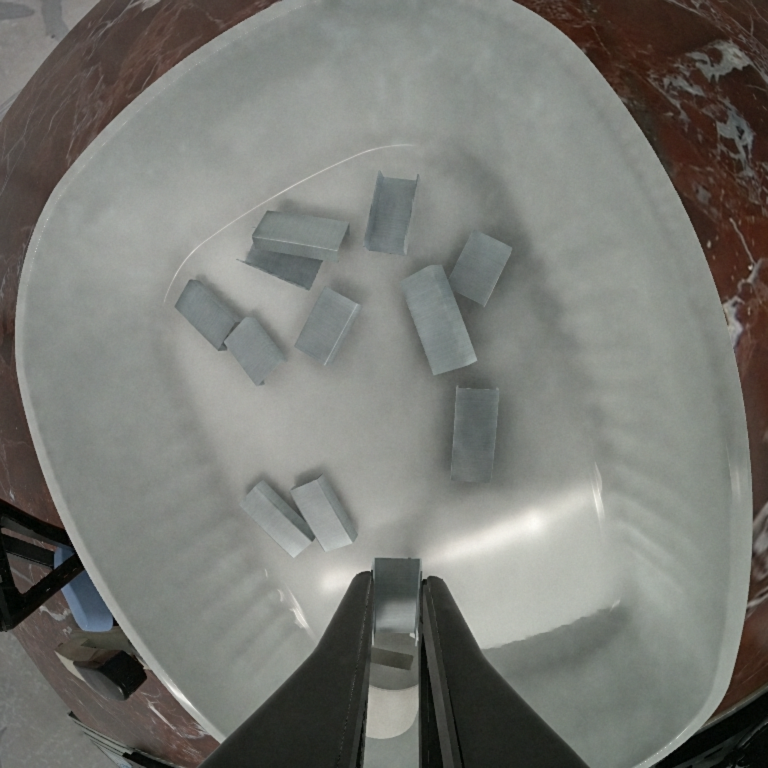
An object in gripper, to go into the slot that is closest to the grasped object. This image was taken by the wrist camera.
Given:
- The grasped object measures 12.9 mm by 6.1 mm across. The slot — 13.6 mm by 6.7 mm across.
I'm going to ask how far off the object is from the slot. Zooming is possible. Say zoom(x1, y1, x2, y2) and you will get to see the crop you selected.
zoom(290, 510, 480, 700)
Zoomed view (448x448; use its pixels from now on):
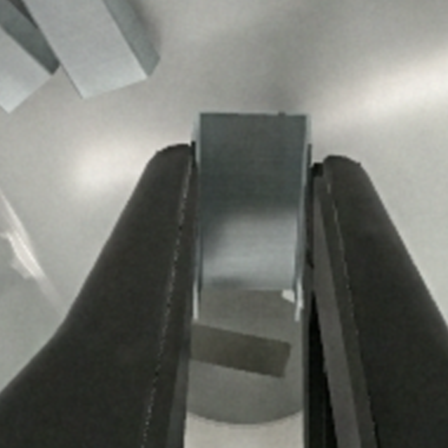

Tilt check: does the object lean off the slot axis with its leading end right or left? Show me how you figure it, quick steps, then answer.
Leading end at [246, 303]
20 mm back along its center line: [250, 190]
If it were straight, that would be at [269, 190]
The difference has a component of 18.5 px left
At about 8.72 px/mm, that's 18.5 / 8.72 = 2.1 mm
Its back end leans asin(2.1 / 20) = 6° that way, so its leading end points right
Answer: Right

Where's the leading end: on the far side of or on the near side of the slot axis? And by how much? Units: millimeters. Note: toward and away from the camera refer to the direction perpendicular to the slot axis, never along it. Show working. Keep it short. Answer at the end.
Leading end at [246, 303], slot at [236, 350]
Gap along the axis ≈ 7.5 mm
Pushed straight in, it lands at [239, 339]
Its miss has a component of 11.1 px to the far side
Scale that way ≈ 5.37 px/mm
Offset = 11.1 / 5.37 = 2.1 mm
Answer: Far side, 2.1 mm

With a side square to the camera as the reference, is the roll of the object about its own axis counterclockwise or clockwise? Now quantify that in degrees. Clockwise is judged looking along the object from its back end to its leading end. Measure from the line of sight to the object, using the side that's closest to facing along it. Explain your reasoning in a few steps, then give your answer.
Across its leading end, its midline runs from [195, 301] to [298, 304]
Square to the camera, that would run from [195, 302] to [298, 304]
So it's rolled about 0°
Answer: 0°

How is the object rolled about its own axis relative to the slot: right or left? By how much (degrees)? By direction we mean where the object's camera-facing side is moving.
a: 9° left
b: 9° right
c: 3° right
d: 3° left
b

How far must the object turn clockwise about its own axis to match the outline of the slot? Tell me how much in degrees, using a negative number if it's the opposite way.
9

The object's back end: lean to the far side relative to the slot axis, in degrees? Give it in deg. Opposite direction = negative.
-1
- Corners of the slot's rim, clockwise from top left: [191, 322], [292, 342], [284, 378], [179, 357]
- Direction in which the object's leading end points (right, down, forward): [-0.01, 0.99, 0.15]
